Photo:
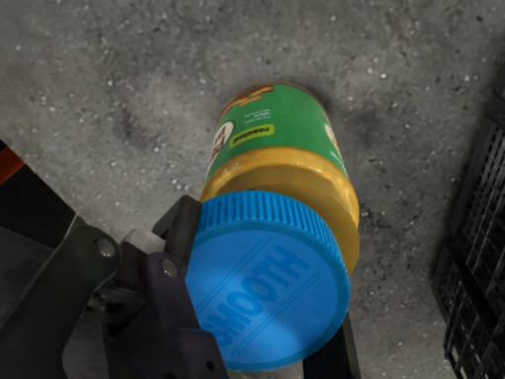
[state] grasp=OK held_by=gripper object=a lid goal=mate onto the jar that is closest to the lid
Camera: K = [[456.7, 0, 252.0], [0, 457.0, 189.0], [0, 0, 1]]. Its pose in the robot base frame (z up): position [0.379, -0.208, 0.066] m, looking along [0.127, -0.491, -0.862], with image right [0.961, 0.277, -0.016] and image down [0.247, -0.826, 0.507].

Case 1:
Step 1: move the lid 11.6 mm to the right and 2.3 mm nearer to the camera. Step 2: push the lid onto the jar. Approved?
Not yet. Tilt the lid's back end 3° to the left and 3° further from the camera, pivoting on its leading end. Then make that move, and slide it straight on.
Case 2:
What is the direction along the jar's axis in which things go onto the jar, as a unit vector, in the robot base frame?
[0.00, 0.00, -1.00]
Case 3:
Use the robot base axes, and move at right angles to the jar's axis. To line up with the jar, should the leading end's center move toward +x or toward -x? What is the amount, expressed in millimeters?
10.4 mm +x
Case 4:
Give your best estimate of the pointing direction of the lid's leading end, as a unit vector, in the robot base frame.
[-0.03, -0.06, -1.00]
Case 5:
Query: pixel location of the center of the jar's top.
[279, 252]
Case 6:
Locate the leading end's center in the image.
[251, 268]
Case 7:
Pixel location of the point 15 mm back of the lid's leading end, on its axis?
[252, 293]
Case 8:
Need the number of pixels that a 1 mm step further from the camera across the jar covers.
1.9
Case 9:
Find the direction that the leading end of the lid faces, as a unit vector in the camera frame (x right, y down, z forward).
[-0.03, -0.46, 0.89]
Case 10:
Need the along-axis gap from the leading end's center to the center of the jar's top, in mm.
7.2
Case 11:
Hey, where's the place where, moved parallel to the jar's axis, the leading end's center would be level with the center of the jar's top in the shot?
[251, 257]
